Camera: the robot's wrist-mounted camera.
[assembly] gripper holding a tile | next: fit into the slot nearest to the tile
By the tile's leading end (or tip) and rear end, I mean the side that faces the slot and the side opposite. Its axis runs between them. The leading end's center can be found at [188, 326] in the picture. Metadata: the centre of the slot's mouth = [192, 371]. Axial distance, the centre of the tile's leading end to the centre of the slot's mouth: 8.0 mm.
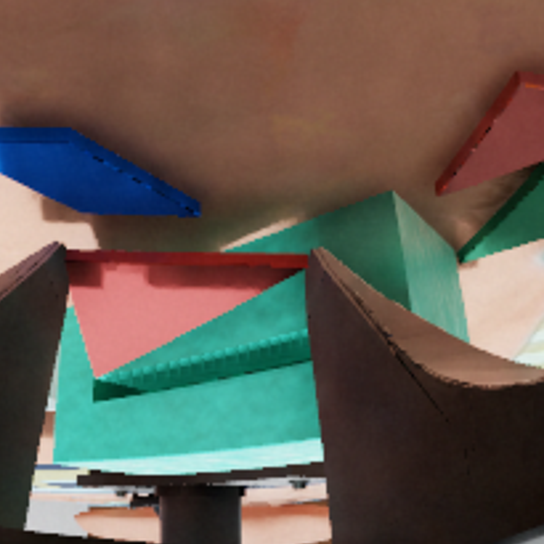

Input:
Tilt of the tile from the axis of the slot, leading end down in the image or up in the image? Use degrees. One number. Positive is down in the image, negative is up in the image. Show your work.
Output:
Leading end at [188, 326]
30 mm back along its center line: [103, 278]
If it were straight, that would be at [107, 297]
The difference has a component of 16.8 px up in the image
At about 3.96 px/mm, that's 16.8 / 3.96 = 4.2 mm
Its rear end leans asin(4.2 / 30) = 8° that way, so its leading end points down in the image
Final answer: +8
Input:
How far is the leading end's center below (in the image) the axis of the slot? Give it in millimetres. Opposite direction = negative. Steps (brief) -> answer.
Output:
Leading end at [188, 326], slot at [192, 371]
Gap along the axis ≈ 8.0 mm
Pushed straight in, it lands at [206, 332]
Its miss has a component of 40.8 px up in the image
Scale that way ≈ 3.44 px/mm
Offset = 40.8 / 3.44 = 11.9 mm
Final answer: -11.9
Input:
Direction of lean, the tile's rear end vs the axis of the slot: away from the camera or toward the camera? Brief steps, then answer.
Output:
Leading end at [188, 326]
30 mm back along its center line: [103, 278]
If it were straight, that would be at [107, 297]
The difference has a component of 11.8 px away from the camera
At about 2.39 px/mm, that's 11.8 / 2.39 = 4.9 mm
Its rear end leans asin(4.9 / 30) = 9° that way, so its leading end points toward the camera
Final answer: away
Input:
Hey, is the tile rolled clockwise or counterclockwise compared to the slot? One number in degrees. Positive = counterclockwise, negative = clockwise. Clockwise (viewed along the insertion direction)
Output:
+9
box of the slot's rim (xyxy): [92, 324, 329, 402]
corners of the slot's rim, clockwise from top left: [93, 378], [326, 324], [329, 357], [92, 402]
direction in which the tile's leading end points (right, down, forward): [0.71, 0.49, 0.51]
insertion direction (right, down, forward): [0.65, 0.36, 0.67]
